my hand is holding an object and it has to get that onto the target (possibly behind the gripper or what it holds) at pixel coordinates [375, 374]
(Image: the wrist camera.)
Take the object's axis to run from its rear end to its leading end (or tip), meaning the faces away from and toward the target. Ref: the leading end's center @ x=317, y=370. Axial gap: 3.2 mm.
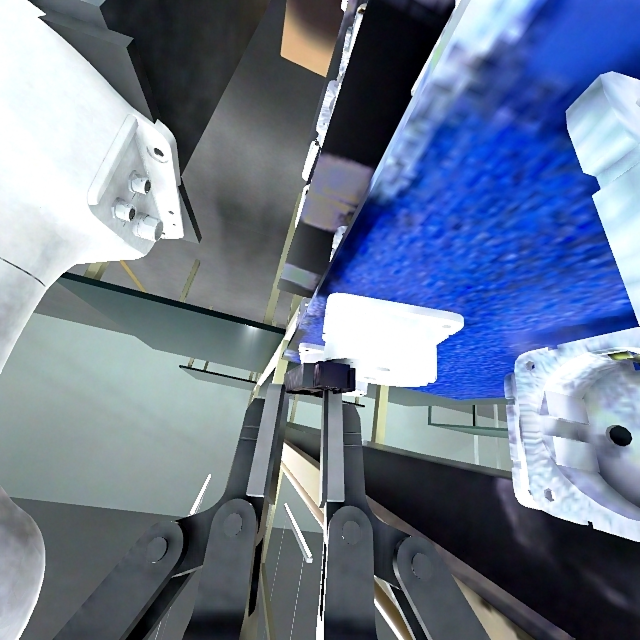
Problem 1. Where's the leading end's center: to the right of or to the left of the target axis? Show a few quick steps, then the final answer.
Leading end at x=317, y=370, target at x=375, y=374
Gap along the axis ≈ 3.2 mm
Pushed straight on, it lands at x=319, y=362
Its miss has a component of 57.3 px to the left
Scale that way ≈ 2.74 px/mm
Offset = 57.3 / 2.74 = 20.9 mm
=> left
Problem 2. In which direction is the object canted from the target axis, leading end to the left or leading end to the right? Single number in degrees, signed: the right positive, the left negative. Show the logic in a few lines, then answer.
Leading end at x=317, y=370
10 mm back along its center line: x=316, y=399
If it were straight, that would be at x=312, y=399
The difference has a component of 3.6 px to the right
At about 2.87 px/mm, that's 3.6 / 2.87 = 1.3 mm
Its rear end leans asin(1.3 / 10) = 7° that way, so its leading end points to the left
=> -7
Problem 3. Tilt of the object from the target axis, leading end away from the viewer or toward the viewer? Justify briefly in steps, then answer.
If it were straight, the object would be seen about 79° from end-on
It's seen about 80° from end-on
Its rear end leans 80 - 79 = 1° away from the viewer, so its leading end points toward the viewer
=> toward
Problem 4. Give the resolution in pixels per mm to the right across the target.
2.8
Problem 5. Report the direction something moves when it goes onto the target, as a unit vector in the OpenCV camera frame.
[0.18, -0.91, 0.36]
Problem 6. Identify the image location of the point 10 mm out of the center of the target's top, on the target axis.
x=372, y=401
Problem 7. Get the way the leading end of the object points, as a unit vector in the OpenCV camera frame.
[0.05, -0.94, 0.35]
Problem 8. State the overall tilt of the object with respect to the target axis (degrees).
7°
